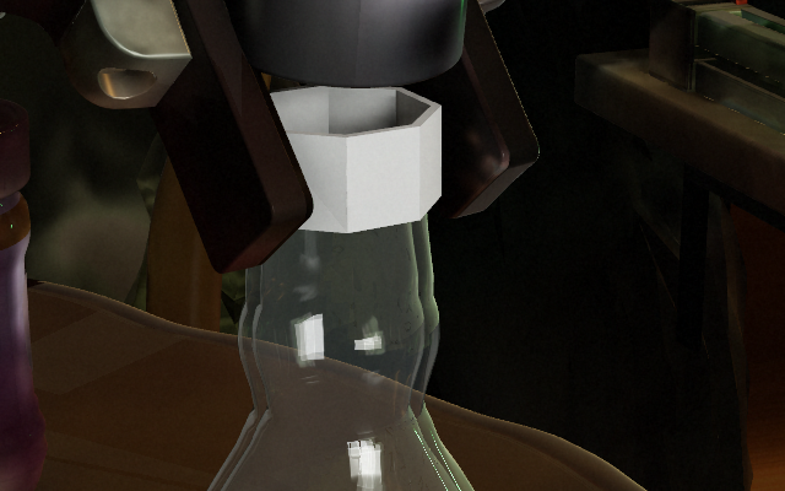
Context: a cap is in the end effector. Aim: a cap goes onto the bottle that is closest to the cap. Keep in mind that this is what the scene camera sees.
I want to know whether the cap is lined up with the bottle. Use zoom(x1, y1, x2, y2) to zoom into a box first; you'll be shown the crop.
zoom(90, 0, 490, 400)
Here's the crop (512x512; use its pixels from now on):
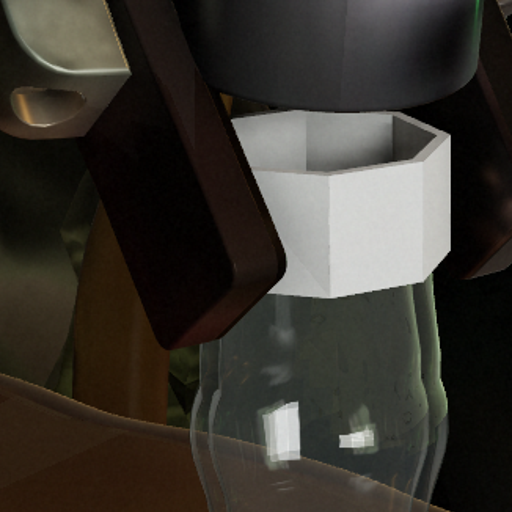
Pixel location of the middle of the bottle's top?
[316, 138]
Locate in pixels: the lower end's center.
[321, 57]
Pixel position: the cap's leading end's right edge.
[480, 67]
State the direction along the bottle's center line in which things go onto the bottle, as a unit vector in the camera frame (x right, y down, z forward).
[0.00, 0.95, 0.32]
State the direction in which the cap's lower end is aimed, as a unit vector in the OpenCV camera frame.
[-0.07, 0.90, 0.42]
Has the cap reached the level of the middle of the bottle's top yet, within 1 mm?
No
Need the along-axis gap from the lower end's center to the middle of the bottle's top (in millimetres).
9.4
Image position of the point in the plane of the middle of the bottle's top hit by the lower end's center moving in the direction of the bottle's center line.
[322, 139]
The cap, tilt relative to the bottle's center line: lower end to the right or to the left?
Left
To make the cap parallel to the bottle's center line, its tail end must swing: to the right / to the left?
Left
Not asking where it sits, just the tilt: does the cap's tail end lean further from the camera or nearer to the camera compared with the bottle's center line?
Nearer
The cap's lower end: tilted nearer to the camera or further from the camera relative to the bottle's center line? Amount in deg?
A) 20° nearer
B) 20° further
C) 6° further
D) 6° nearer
C
